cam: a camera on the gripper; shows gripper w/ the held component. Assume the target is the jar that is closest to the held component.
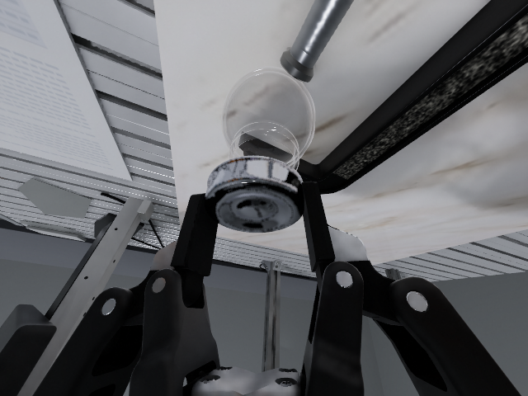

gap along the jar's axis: 28 mm
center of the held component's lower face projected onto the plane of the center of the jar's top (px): (260, 157)
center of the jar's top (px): (263, 165)
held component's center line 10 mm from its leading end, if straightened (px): (253, 206)
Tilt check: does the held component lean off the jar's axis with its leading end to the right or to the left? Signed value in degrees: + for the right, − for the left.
-4.1
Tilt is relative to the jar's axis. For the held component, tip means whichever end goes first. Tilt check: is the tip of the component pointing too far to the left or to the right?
left
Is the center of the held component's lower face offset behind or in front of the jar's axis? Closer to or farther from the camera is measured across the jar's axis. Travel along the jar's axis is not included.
in front
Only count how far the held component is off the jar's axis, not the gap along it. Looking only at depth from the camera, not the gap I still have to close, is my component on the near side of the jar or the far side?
It's on the near side.
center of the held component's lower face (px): (255, 191)
